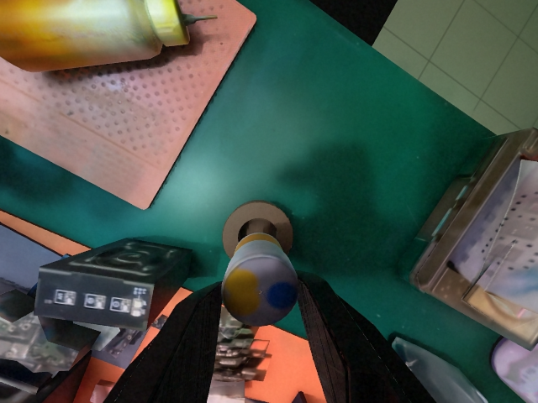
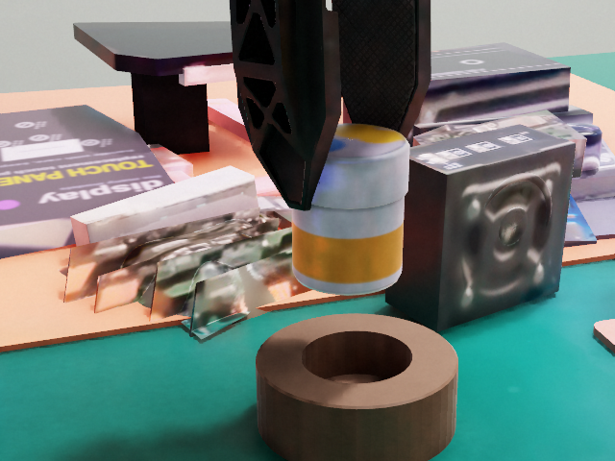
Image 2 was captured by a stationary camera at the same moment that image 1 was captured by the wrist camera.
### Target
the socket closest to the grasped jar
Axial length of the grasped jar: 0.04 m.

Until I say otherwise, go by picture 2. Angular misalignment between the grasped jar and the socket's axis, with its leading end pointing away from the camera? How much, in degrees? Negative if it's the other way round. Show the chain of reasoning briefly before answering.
If it were straight, the grasped jar would be seen about 67° from end-on
It's seen about 66° from end-on
Its tail end leans 67 - 66 = 1° closer to the camera, so its leading end points farther from the camera
Final answer: 1

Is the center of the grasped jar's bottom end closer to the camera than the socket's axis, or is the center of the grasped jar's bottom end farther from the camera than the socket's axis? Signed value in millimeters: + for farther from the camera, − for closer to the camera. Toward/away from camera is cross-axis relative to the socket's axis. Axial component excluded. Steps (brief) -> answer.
Picture 2: leading end at (347, 273), socket at (356, 356)
Picture 1: leading end at (258, 254), socket at (258, 237)
Let g be the gap along the axis, d the offset away from picture 2's camera, and s the offset to the right in picture 2
s ≈ -2.8 mm
In picture 2 it looks 23.3 mm out along the axis: 0.89 g + 0.46 d = 23.3
In picture 1 it looks 0.0 mm across the axis (right is positive): -0.76 d - 0.66 s = 0.0
Solving: g = 24.9 mm, d = 2.4 mm
Final answer: 2.4

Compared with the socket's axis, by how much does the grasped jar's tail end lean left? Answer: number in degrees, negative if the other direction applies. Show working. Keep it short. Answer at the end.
Leading end at (347, 273)
30 mm back along its center line: (349, 172)
If it were straight, that would be at (347, 171)
The difference has a component of 1.8 px right
At about 3.67 px/mm, that's 1.8 / 3.67 = 0.5 mm
Its tail end leans asin(0.5 / 30) = 1° that way, so its leading end points left
Final answer: -1
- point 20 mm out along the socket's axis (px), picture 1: (258, 246)
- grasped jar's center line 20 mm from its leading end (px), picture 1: (258, 269)
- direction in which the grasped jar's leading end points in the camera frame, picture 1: [-0.07, -0.07, 0.99]
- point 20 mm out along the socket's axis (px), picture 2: (356, 292)
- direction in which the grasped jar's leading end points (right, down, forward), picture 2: [0.00, 0.93, 0.37]
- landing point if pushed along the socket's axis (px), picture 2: (347, 352)
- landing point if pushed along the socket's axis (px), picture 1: (258, 241)

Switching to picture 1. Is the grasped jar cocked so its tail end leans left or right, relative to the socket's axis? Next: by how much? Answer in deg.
0°
